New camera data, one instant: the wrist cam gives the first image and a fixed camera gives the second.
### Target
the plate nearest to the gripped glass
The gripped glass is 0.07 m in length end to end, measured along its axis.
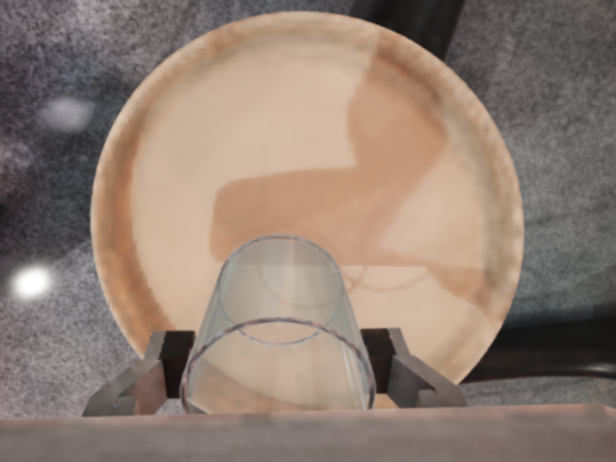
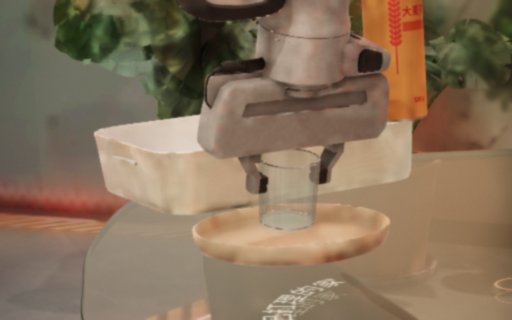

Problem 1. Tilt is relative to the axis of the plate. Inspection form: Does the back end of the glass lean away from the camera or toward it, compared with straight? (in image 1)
The back end leans 10° away from the camera.
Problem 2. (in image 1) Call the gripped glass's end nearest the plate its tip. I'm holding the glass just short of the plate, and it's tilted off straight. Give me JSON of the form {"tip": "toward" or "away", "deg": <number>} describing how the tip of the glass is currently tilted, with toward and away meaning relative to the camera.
{"tip": "toward", "deg": 10}
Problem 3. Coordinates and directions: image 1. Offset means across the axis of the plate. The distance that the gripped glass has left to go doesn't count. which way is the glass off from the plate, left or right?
left
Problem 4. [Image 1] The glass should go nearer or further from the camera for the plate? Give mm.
Nearer, 14.8 mm.
